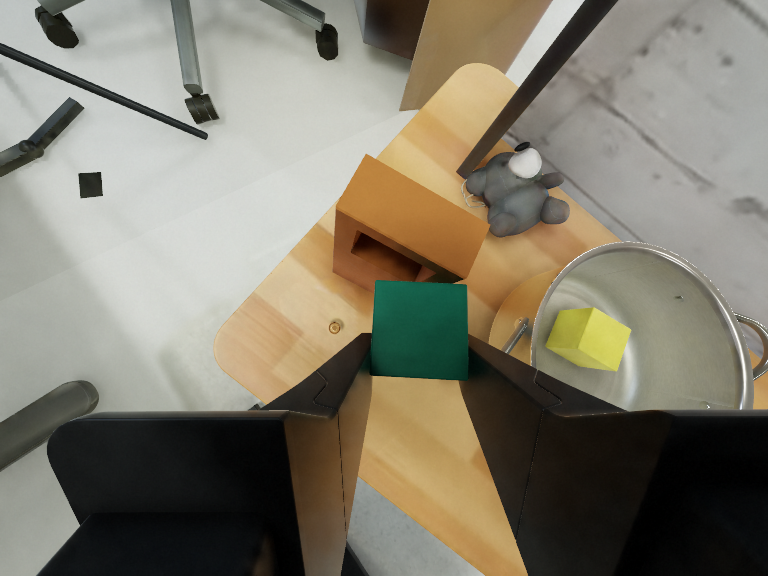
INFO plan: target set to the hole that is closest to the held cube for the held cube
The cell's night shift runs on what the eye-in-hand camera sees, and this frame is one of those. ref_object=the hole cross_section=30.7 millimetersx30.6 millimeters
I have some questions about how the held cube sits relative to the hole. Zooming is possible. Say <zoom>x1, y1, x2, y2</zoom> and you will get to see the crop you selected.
<zoom>310, 180, 650, 520</zoom>
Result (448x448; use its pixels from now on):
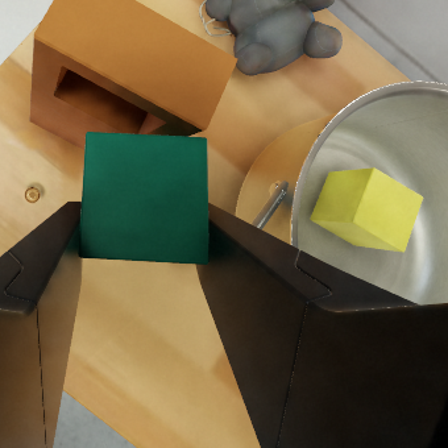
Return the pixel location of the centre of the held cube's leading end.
(140, 147)
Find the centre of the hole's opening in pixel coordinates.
(103, 107)
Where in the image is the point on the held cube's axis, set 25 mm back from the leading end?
(138, 241)
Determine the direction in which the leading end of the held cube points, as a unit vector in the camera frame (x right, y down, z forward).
[0.05, -0.97, 0.24]
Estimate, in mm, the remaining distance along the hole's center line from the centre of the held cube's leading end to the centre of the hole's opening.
7.1 mm
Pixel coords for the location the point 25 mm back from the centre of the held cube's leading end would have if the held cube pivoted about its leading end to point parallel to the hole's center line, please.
(100, 231)
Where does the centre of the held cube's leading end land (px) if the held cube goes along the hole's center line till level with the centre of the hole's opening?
(151, 125)
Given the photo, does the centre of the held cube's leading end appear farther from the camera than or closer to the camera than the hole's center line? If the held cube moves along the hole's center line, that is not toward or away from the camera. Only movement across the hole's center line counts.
Closer
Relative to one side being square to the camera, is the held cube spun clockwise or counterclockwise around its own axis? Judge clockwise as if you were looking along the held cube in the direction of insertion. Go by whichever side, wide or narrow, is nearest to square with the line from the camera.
Clockwise
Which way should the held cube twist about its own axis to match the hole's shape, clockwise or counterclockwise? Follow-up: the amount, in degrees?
Clockwise, 12°
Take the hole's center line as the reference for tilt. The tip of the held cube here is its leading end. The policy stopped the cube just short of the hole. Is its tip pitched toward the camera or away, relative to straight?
Its tip is pitched away from the camera.
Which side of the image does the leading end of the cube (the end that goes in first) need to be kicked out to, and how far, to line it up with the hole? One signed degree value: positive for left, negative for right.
-23°
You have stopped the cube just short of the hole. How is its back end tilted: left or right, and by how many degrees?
Right, 23°
